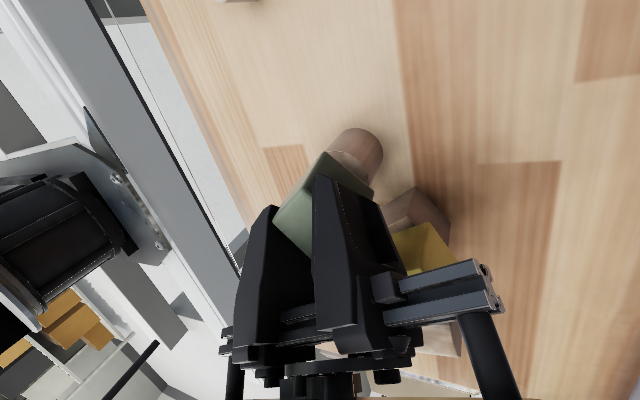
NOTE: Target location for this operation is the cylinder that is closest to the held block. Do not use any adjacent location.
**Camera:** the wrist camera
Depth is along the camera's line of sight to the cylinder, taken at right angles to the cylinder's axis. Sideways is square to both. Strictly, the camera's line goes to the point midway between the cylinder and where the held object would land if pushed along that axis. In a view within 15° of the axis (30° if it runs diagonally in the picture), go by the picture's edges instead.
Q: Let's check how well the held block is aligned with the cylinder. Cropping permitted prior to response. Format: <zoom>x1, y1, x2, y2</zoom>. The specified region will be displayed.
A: <zoom>270, 100, 400, 230</zoom>
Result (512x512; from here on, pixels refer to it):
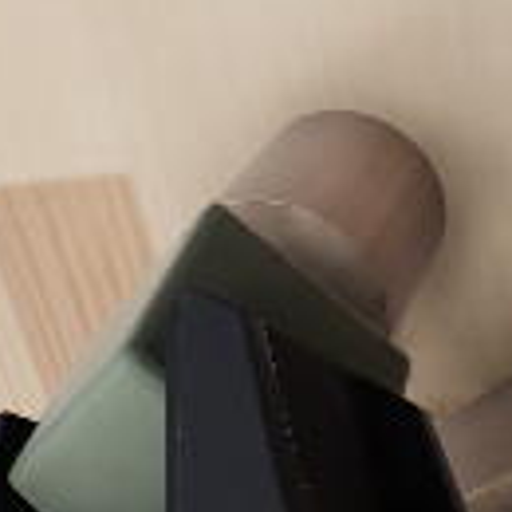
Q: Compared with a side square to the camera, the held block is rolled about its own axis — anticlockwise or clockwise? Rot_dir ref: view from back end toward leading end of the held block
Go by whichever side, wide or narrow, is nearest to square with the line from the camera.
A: Clockwise
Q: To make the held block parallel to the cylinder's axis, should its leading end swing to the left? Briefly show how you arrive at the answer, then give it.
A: Leading end at [244, 353]
10 mm back along its center line: [221, 408]
If it were straight, that would be at [208, 402]
The difference has a component of 13.3 px to the right
At about 9.63 px/mm, that's 13.3 / 9.63 = 1.4 mm
Its back end leans asin(1.4 / 10) = 8° that way, so its leading end points to the left
Final answer: No
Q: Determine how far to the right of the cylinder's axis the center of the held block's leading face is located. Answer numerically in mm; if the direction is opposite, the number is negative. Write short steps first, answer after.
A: Leading end at [244, 353], cylinder at [270, 314]
Gap along the axis ≈ 9.2 mm
Pushed straight on, it lands at [272, 313]
Its miss has a component of 1.1 px to the right
Scale that way ≈ 8.56 px/mm
Offset = 1.1 / 8.56 = 0.1 mm
Final answer: 0.1
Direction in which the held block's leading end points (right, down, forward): [0.27, -0.60, 0.76]
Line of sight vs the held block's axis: 38°
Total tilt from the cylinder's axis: 8°
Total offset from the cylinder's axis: 0.3 mm
